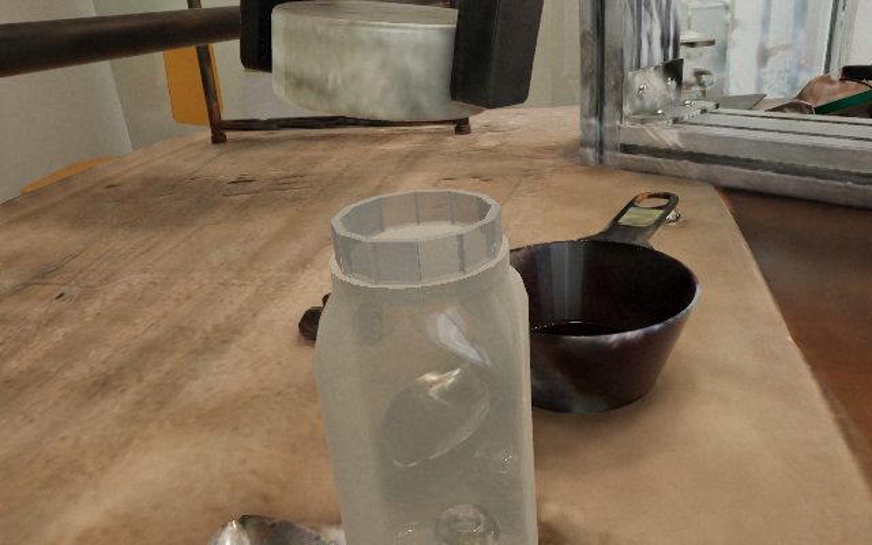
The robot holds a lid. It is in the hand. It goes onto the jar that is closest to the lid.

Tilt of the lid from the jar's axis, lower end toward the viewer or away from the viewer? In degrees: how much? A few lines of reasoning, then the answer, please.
If it were straight, the lid would be seen about 82° from end-on
It's seen about 79° from end-on
Its top leans 82 - 79 = 3° toward the viewer, so its lower end points away from the viewer
Answer: Away, 3 degrees
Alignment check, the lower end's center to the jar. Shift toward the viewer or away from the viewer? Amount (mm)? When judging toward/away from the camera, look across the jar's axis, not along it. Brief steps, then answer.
Lower end at (383, 98), jar at (415, 212)
Gap along the axis ≈ 24.0 mm
Pushed straight on, it lands at (396, 217)
Its miss has a component of 3.6 px toward the viewer
Scale that way ≈ 1.48 px/mm
Offset = 3.6 / 1.48 = 2.4 mm
Answer: Away, 2.4 mm
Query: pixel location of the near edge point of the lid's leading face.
(383, 122)
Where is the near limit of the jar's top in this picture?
(419, 241)
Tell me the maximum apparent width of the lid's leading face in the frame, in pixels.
218 px
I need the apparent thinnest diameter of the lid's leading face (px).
41 px
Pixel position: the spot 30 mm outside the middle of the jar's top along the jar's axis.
(400, 62)
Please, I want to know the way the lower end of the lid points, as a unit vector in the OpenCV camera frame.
[-0.08, 0.91, 0.42]
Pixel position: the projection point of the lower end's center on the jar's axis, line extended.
(403, 94)
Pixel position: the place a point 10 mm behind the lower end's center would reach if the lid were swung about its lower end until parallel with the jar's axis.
(377, 43)
